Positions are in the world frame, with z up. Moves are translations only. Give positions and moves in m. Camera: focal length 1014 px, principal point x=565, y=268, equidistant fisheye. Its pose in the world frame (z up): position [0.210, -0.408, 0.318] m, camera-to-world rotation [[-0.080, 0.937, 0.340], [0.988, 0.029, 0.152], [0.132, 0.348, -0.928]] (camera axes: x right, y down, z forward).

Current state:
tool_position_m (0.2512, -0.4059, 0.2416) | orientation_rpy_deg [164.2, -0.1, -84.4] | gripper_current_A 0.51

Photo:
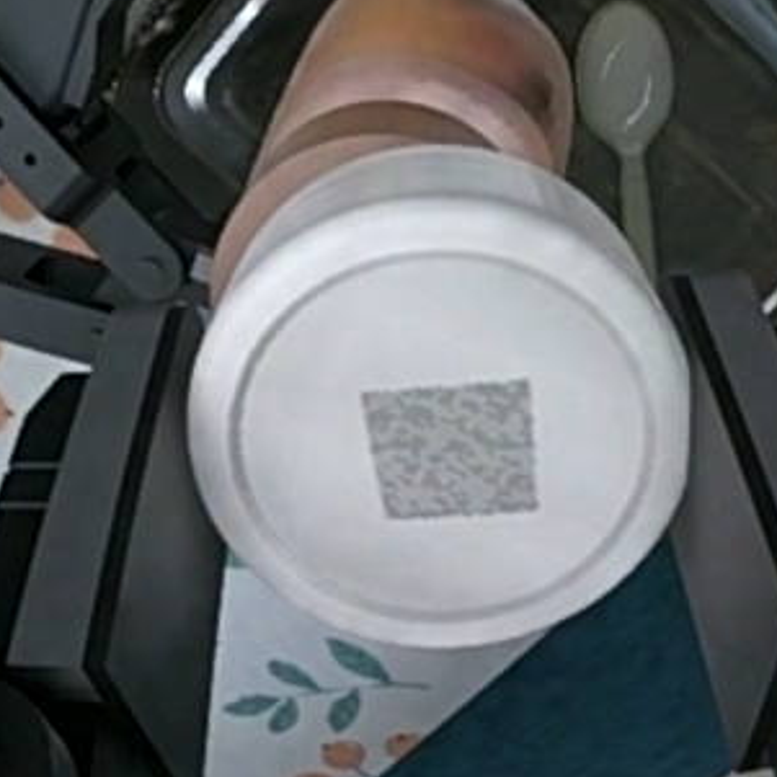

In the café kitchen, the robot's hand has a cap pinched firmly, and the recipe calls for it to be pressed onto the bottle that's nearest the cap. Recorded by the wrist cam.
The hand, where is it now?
(0.2512, -0.4059, 0.2416)

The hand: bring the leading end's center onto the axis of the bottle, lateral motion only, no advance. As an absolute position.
(0.2512, -0.4117, 0.2416)

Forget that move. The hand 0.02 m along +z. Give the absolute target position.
(0.2512, -0.4059, 0.2616)
